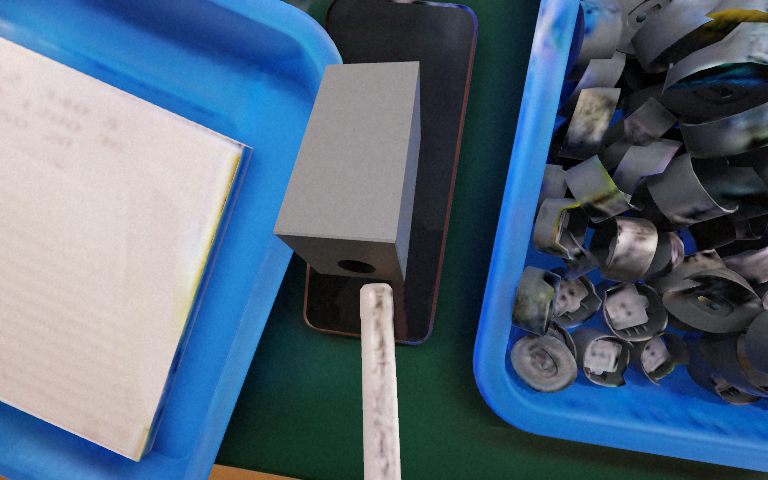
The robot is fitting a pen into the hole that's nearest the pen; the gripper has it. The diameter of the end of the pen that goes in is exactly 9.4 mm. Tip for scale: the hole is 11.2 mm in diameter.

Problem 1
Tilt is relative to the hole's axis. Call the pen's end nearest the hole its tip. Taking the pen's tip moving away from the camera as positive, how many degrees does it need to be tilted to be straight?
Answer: 6.2°
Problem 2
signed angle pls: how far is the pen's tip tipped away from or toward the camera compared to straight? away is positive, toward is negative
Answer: -6.2°
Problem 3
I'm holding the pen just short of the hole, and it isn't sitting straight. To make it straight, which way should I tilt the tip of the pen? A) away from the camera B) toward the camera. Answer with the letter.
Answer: A
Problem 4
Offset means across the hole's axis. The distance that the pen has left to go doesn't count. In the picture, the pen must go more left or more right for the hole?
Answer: More left
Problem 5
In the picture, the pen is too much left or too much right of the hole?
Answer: Too much right
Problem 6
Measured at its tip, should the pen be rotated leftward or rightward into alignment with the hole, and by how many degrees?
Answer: Rightward, 10.7°
